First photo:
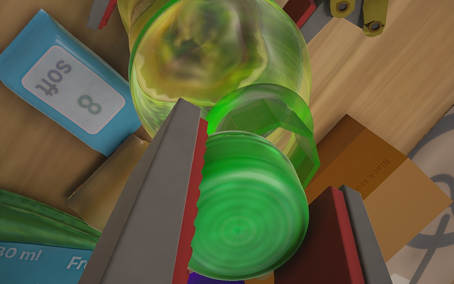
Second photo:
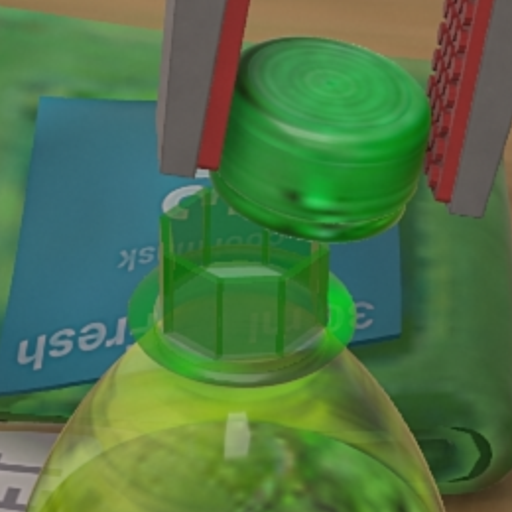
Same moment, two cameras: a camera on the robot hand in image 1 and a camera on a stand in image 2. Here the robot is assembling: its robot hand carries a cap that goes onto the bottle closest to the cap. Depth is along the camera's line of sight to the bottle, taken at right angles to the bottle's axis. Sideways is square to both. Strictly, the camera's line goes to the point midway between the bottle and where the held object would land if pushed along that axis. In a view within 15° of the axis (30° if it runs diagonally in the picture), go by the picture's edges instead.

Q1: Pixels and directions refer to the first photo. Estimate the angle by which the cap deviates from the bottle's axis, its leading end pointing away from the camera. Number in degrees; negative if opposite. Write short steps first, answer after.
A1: Leading end at [231, 184]
10 mm back along its center line: [234, 209]
If it were straight, that would be at [241, 211]
The difference has a component of 3.8 px closer to the camera
At about 3.65 px/mm, that's 3.8 / 3.65 = 1.0 mm
Its back end leans asin(1.0 / 10) = 6° that way, so its leading end points farther from the camera
Answer: 6

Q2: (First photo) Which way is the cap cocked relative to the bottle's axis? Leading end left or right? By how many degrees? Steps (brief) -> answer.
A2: Leading end at [231, 184]
10 mm back along its center line: [234, 209]
If it were straight, that would be at [241, 211]
The difference has a component of 5.6 px left
At about 4.72 px/mm, that's 5.6 / 4.72 = 1.2 mm
Its back end leans asin(1.2 / 10) = 7° that way, so its leading end points right
Answer: 7° right
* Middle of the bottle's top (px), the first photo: [273, 167]
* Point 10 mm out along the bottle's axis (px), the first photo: [287, 191]
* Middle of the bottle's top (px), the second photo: [244, 233]
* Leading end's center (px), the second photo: [307, 187]
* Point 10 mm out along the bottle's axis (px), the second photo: [245, 173]
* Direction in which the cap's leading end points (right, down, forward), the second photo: [-0.20, 0.82, 0.53]
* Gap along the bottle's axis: 3.0 mm
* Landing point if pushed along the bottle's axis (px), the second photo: [306, 204]
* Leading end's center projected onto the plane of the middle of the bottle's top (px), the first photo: [228, 177]

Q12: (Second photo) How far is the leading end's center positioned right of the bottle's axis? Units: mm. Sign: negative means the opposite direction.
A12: 8.5

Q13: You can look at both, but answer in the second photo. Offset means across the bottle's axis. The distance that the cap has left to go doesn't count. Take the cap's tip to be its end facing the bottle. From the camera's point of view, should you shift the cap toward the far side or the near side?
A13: The near side
